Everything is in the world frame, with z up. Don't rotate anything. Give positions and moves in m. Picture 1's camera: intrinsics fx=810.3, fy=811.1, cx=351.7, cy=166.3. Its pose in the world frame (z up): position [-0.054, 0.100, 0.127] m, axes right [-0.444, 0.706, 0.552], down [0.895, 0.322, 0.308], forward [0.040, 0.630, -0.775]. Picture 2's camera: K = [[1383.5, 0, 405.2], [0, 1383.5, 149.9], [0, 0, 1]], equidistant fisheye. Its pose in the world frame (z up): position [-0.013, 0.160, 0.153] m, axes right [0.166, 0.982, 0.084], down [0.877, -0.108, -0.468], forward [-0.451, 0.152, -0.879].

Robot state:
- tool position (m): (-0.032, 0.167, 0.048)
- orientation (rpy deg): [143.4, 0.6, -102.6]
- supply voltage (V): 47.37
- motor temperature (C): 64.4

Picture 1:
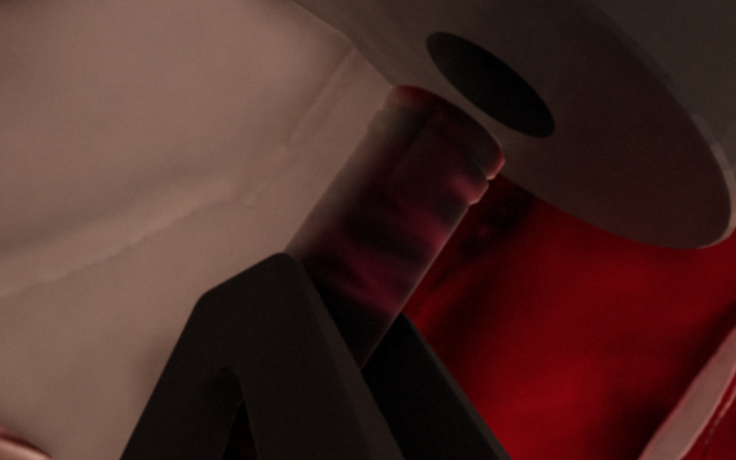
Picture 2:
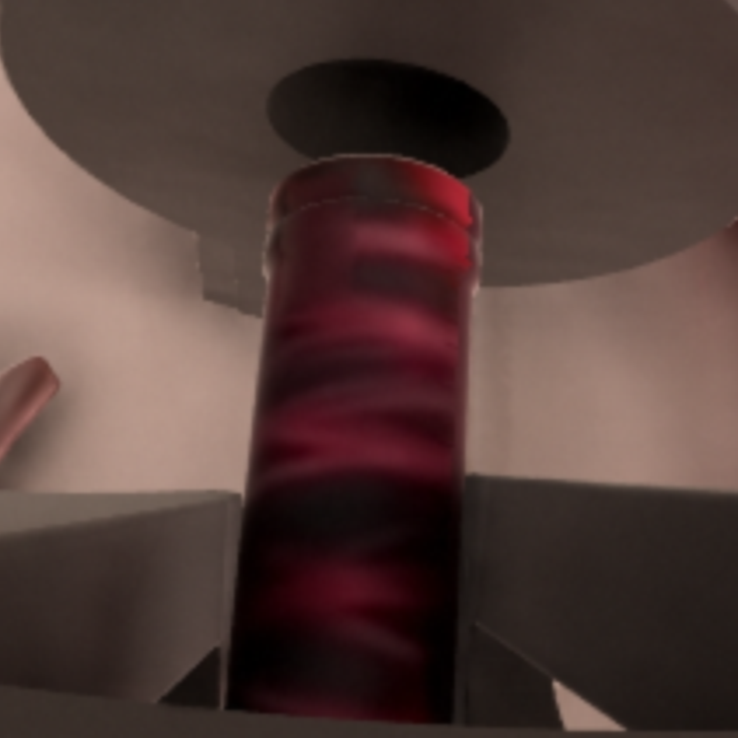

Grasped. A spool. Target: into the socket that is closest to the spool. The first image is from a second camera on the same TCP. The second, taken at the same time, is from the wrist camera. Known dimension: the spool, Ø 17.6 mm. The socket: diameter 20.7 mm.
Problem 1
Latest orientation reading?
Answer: [143.4, 0.6, -102.6]

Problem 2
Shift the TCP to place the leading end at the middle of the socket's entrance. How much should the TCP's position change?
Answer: (-0.006, 0.002, 0.002)
